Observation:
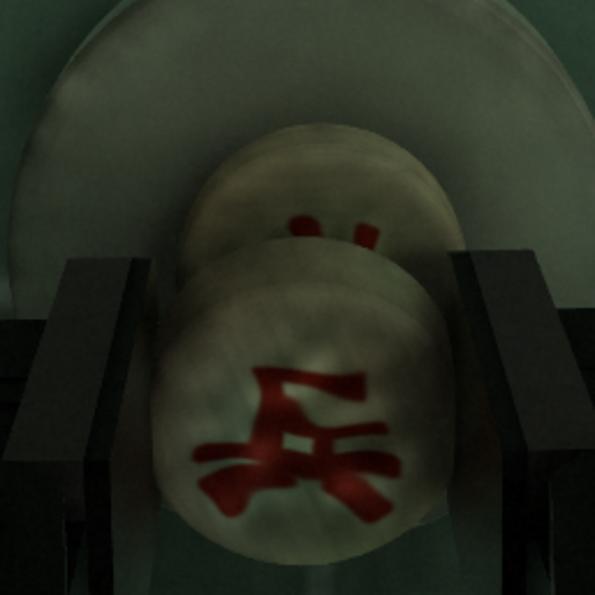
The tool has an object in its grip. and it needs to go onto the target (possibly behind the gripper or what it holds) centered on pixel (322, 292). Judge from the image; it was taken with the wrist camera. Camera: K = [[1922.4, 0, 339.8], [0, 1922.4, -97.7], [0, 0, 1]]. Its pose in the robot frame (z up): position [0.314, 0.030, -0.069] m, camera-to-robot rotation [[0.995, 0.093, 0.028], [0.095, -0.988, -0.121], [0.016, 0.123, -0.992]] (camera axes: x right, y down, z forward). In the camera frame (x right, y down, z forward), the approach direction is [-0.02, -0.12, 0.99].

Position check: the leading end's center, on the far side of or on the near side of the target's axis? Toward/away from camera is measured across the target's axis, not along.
Far side
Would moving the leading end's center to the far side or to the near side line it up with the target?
Near side
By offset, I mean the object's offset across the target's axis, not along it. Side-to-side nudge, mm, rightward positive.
1.7 mm
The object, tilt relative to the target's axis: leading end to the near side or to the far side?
Near side
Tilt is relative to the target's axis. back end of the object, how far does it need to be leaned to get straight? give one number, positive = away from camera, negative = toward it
-11°
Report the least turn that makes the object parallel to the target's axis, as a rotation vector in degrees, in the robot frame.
[-11, -2, 0]
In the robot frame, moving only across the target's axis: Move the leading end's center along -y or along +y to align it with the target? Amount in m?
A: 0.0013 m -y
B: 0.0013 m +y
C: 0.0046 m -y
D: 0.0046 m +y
D
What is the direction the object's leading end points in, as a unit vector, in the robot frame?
[-0.03, 0.19, -0.98]
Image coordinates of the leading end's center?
[302, 366]
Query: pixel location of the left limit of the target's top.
[174, 294]
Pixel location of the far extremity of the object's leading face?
[302, 497]
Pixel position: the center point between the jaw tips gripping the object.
[304, 404]
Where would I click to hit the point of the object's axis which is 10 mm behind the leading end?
[303, 436]
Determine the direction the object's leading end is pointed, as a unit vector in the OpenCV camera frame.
[-0.03, -0.31, 0.95]
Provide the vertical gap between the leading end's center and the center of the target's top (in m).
0.0052
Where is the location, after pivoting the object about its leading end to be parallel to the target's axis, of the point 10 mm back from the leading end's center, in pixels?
[301, 414]
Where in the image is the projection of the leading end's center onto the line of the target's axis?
[323, 313]
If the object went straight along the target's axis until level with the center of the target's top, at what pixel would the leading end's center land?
[302, 344]
